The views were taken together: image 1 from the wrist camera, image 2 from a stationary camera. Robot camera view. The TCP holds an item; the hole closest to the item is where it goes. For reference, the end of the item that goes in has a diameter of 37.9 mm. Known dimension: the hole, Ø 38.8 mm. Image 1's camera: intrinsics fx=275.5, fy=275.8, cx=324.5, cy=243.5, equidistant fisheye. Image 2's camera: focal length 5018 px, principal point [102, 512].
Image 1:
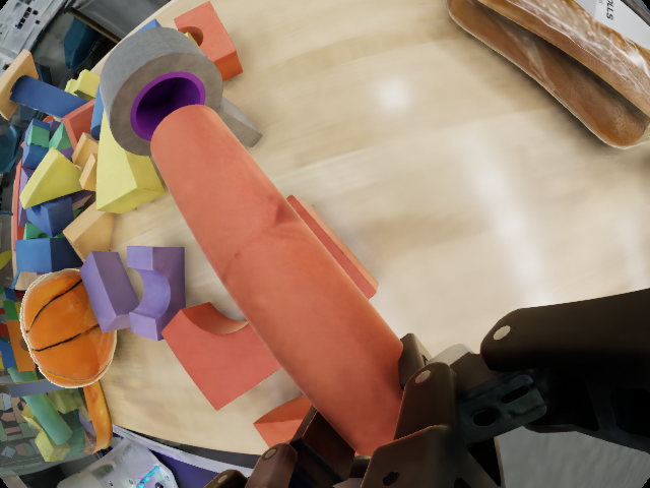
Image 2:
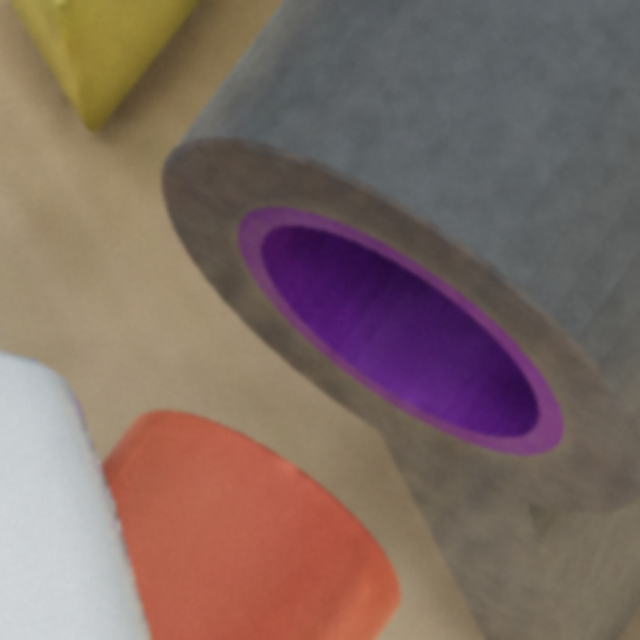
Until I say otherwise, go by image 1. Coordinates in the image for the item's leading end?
[185, 137]
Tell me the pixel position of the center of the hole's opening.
[169, 108]
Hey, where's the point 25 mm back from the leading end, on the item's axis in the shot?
[205, 169]
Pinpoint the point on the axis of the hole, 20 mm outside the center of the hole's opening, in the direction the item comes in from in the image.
[181, 128]
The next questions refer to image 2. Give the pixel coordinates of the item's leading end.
[266, 513]
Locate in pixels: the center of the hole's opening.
[399, 332]
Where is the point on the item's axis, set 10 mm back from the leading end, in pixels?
[218, 579]
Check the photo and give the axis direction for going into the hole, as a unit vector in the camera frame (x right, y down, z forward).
[0.56, -0.78, 0.28]
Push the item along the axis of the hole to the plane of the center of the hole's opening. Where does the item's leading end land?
[397, 330]
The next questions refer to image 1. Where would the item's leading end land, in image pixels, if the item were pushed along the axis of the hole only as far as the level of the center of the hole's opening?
[168, 108]
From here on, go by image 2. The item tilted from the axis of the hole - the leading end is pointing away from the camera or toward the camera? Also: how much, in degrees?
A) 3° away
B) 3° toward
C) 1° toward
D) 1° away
A
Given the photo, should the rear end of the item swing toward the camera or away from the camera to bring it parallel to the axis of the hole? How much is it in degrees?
3° away
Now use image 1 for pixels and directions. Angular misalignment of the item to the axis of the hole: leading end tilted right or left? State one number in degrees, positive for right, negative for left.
0
